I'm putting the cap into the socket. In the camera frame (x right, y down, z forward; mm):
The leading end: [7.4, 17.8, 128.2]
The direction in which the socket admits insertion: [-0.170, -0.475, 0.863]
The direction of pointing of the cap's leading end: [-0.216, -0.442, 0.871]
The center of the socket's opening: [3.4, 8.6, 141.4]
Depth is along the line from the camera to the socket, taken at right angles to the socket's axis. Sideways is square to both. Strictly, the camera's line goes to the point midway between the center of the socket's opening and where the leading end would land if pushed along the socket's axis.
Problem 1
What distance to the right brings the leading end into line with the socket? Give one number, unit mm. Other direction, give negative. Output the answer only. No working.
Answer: -0.7
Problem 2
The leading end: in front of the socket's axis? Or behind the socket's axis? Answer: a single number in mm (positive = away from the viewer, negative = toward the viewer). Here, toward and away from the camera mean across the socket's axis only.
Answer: +1.9
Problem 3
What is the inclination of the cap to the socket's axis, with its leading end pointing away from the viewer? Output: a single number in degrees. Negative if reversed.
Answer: +1
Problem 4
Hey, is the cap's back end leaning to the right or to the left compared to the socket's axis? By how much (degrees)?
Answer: 3° right
